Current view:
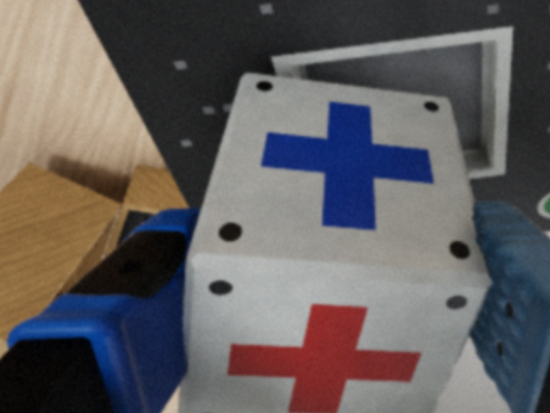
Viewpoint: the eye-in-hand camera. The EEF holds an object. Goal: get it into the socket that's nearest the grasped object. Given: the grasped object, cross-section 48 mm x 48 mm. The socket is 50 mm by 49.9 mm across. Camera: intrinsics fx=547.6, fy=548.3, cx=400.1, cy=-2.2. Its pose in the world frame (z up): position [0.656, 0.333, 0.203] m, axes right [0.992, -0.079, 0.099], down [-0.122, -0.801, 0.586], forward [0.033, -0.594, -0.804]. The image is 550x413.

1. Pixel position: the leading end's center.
(333, 159)
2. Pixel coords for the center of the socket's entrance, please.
(402, 122)
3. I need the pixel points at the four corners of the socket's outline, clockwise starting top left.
(291, 67), (496, 41), (492, 167), (324, 190)
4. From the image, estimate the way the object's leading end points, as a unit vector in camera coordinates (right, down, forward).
[-0.08, -0.47, 0.88]
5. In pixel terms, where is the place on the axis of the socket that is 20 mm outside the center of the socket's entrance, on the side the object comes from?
(410, 186)
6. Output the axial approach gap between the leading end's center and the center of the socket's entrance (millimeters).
12 mm
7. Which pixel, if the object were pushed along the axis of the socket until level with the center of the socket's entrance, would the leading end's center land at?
(333, 123)
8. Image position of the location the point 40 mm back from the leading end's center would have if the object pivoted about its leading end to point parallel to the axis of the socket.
(334, 333)
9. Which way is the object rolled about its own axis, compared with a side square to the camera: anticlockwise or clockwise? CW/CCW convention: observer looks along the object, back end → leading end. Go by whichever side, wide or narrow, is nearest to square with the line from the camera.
Clockwise
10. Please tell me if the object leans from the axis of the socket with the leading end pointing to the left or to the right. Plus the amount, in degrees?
Right, 1 degree
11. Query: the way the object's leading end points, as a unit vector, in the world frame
[0.01, -0.14, -0.99]
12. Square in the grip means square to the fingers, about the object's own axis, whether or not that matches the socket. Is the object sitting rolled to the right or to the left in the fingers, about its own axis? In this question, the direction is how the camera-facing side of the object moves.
Right
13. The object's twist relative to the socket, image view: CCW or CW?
CW
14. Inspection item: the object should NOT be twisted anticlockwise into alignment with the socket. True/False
False
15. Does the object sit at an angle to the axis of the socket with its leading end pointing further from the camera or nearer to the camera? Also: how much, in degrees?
Further, 8 degrees
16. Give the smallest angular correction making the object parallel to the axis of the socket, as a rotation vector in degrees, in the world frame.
[8, 1, 0]
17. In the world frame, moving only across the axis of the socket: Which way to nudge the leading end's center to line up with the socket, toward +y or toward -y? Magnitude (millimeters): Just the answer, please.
-y, 3 mm
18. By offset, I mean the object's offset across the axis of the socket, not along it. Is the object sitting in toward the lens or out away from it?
in
